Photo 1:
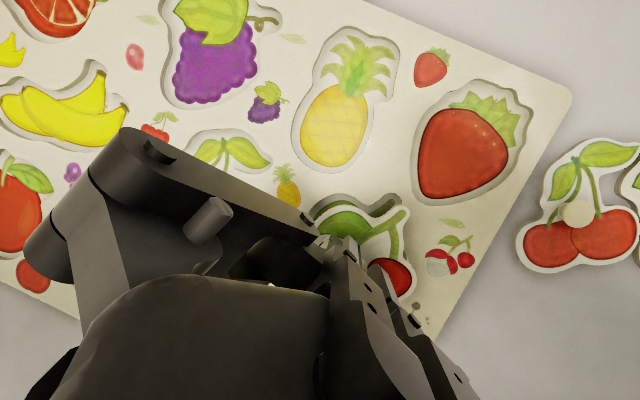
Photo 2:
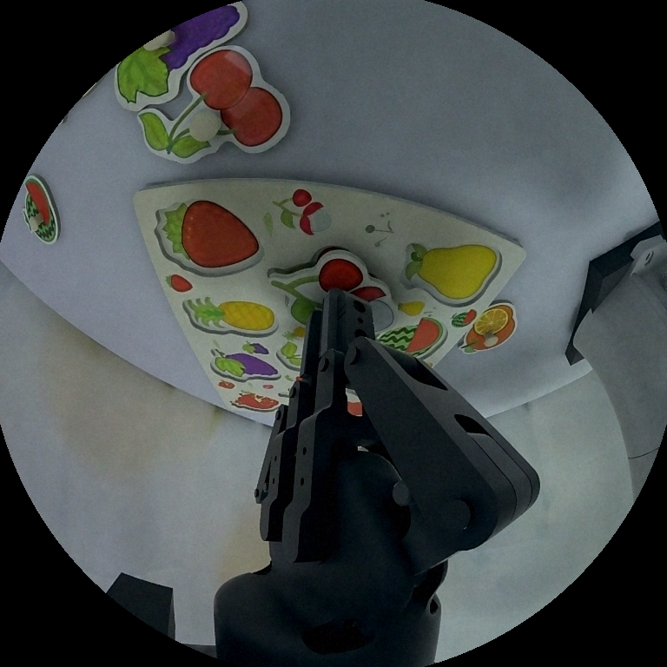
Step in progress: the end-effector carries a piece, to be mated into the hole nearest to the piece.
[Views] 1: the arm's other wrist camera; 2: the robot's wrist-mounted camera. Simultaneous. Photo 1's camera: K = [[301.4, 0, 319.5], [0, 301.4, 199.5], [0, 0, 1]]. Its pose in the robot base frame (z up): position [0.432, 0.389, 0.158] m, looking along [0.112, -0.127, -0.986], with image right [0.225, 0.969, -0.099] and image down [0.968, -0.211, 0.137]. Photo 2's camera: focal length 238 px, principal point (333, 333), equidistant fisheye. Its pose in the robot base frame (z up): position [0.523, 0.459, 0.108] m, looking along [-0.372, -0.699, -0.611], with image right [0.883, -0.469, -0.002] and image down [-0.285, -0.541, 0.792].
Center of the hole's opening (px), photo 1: (341, 250)
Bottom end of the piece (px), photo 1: (346, 262)
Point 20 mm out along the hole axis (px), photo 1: (340, 264)
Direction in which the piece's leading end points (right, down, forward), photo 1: [0.12, -0.14, 0.98]
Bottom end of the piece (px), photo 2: (337, 301)
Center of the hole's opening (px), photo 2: (333, 295)
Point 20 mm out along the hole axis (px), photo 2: (333, 322)
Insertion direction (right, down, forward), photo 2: [0.00, -0.79, 0.61]
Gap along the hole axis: 8.5 mm
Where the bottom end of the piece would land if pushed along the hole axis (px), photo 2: (337, 291)
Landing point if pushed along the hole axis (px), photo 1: (346, 257)

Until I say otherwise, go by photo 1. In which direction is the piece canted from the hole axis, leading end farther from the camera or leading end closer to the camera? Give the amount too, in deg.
0 degrees

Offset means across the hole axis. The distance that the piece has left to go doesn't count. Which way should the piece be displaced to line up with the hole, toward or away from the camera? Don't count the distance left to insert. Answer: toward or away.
toward

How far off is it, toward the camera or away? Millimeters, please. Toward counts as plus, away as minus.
-3.1 mm

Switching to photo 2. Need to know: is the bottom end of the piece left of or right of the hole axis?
Right

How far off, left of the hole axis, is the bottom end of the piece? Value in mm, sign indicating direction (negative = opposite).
-2.5

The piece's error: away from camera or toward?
Toward the camera.

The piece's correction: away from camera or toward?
Away from the camera.
